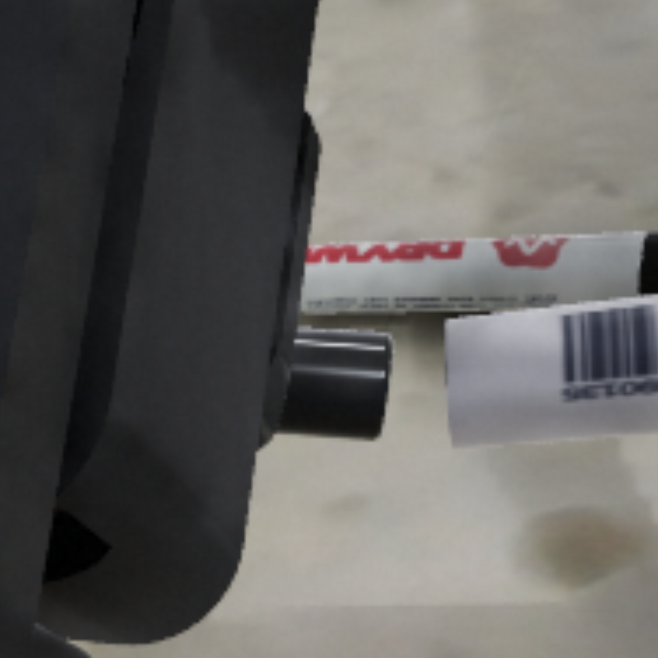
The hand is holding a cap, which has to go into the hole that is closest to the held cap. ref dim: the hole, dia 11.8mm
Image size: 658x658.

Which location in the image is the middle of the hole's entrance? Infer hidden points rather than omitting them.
(449, 385)

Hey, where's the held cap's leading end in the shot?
(386, 387)

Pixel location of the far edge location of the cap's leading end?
(383, 386)

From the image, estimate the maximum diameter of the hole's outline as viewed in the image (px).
111 px

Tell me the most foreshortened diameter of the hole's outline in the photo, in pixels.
6 px

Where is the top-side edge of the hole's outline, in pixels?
(447, 328)

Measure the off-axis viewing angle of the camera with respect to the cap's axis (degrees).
87°

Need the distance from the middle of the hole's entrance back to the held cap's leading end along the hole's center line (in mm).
6.5 mm

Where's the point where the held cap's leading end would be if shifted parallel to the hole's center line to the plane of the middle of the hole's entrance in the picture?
(448, 381)

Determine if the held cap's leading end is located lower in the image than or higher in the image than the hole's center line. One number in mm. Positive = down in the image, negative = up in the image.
-0.4

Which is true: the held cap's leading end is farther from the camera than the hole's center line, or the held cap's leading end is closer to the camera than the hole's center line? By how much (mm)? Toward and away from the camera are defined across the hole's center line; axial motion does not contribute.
Can't tell exactly from this view: probably between 12.0 mm closer and 16.0 mm farther. I'd look again from closer, or from another side.

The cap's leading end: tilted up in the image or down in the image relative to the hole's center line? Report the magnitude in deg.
down, 10°

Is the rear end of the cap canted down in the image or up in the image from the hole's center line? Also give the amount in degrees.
up, 10°

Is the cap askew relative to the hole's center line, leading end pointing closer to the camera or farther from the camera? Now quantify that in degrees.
farther, 9°

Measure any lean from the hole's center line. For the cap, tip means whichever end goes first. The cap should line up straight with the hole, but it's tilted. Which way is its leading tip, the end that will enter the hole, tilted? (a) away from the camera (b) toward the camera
a
